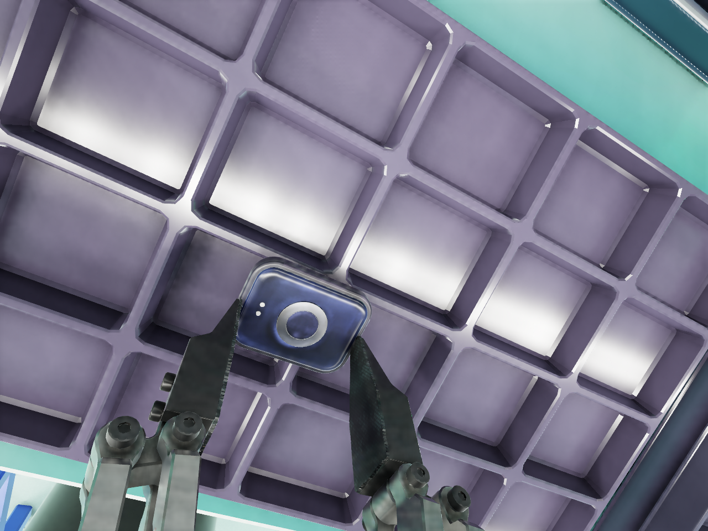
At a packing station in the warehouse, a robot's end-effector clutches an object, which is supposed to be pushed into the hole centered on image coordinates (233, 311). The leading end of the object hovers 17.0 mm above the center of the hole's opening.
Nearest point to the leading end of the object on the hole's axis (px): (230, 326)
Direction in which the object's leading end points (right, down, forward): [-0.18, -0.35, 0.92]
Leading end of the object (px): (300, 312)
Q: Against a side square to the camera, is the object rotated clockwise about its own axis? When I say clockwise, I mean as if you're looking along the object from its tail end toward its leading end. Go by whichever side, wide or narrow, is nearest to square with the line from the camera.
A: Yes
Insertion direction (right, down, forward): [-0.19, -0.24, 0.95]
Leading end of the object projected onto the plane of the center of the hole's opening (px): (298, 299)
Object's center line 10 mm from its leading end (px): (302, 324)
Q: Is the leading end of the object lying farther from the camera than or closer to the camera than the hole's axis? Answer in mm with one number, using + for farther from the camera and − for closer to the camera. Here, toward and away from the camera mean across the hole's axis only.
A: -6.0
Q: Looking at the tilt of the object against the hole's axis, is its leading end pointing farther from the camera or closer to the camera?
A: Closer
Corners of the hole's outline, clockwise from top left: (182, 221), (330, 285), (278, 390), (131, 339)
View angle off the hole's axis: 20°
